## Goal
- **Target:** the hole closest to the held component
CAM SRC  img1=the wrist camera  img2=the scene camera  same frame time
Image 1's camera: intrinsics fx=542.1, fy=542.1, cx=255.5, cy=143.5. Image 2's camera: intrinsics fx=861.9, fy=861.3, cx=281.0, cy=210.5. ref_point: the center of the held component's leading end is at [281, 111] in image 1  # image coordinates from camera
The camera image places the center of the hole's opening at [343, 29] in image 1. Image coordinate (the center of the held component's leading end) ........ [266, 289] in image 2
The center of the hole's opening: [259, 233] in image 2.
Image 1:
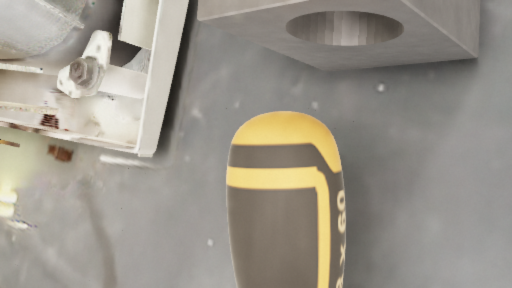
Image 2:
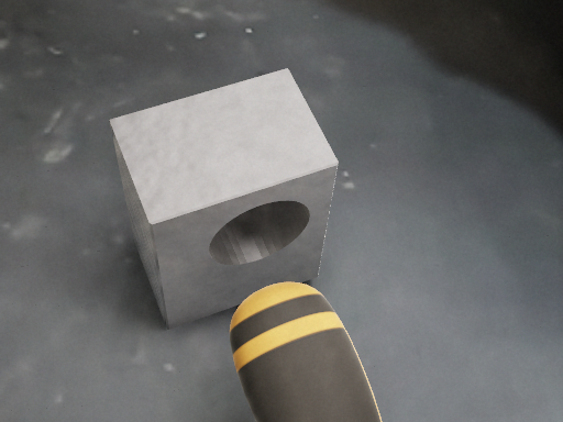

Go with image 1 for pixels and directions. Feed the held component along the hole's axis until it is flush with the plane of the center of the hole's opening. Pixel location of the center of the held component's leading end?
[286, 18]
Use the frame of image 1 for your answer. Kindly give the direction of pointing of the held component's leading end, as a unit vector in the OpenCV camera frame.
[-0.03, -1.00, -0.05]
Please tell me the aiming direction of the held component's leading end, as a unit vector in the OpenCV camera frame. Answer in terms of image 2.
[-0.37, -0.87, 0.33]
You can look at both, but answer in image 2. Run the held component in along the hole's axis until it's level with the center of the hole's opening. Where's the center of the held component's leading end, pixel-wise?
[233, 216]
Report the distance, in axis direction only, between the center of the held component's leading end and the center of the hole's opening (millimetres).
25.8
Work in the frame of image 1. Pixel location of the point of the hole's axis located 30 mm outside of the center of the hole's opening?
[338, 132]
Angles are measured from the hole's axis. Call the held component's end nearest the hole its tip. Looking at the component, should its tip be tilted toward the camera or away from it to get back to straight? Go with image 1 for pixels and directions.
away
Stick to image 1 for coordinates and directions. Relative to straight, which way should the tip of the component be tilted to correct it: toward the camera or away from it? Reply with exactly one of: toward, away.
away
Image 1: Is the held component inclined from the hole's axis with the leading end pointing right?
No
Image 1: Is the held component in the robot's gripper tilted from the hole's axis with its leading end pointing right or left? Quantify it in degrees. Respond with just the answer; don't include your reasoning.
5 degrees left
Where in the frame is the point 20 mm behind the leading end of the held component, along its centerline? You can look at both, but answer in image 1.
[283, 184]
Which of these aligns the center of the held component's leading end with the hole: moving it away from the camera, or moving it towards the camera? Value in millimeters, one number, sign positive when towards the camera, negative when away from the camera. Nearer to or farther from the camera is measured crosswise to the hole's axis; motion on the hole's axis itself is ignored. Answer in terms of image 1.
-8.8
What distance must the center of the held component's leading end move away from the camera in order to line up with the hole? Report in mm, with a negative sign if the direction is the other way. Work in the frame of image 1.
+8.8
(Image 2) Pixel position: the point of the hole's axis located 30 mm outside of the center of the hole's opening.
[297, 315]
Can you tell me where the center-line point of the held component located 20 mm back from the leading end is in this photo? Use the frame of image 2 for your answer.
[292, 355]
